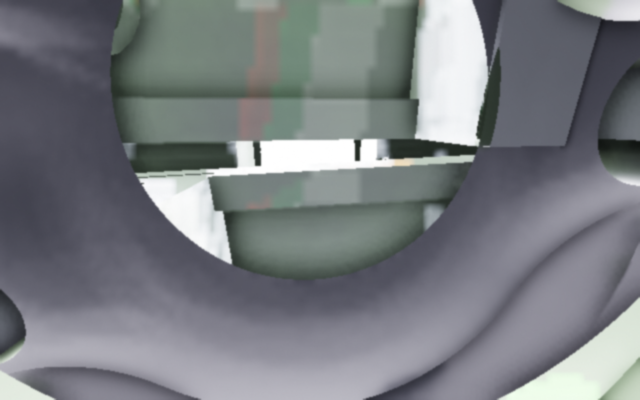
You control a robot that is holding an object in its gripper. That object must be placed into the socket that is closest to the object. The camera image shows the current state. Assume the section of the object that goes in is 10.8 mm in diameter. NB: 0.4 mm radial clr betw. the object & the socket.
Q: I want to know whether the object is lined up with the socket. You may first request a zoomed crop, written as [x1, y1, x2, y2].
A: [240, 90, 340, 190]
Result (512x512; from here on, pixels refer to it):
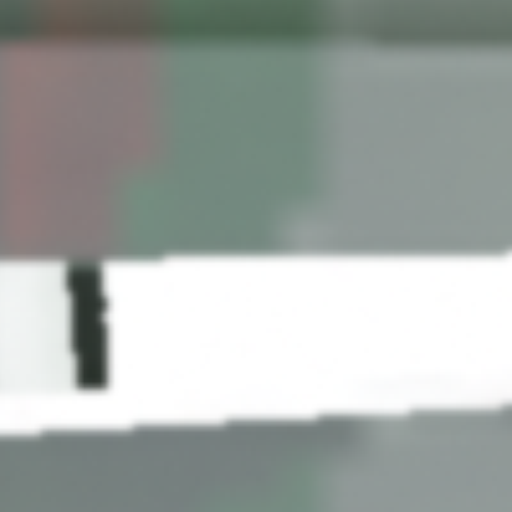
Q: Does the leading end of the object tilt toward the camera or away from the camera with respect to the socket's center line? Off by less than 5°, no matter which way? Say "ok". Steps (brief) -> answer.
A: If it were straight, the object would be seen about 43° from end-on
It's seen about 51° from end-on
Its tail end leans 51 - 43 = 8° away from the camera, so its leading end points toward the camera
Answer: toward
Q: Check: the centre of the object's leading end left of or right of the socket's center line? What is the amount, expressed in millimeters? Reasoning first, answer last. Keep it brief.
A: Leading end at (334, 261), socket at (416, 260)
Gap along the axis ≈ 4.1 mm
Pushed straight in, it lands at (333, 236)
Its miss has a component of 80.8 px left
Scale that way ≈ 8.78 px/mm
Offset = 80.8 / 8.78 = 9.2 mm
Answer: left, 9.2 mm
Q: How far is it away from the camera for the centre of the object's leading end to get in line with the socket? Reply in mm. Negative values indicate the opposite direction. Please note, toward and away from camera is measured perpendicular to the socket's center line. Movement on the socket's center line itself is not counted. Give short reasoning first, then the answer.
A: Leading end at (334, 261), socket at (416, 260)
Gap along the axis ≈ 4.1 mm
Pushed straight in, it lands at (333, 236)
Its miss has a component of 29.4 px toward the camera
Scale that way ≈ 6.72 px/mm
Offset = 29.4 / 6.72 = 4.4 mm
Answer: 4.4
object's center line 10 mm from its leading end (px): (338, 336)
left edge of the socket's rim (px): (366, 263)
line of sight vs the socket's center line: 43°
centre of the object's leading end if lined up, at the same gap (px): (418, 285)
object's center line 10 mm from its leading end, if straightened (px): (337, 326)
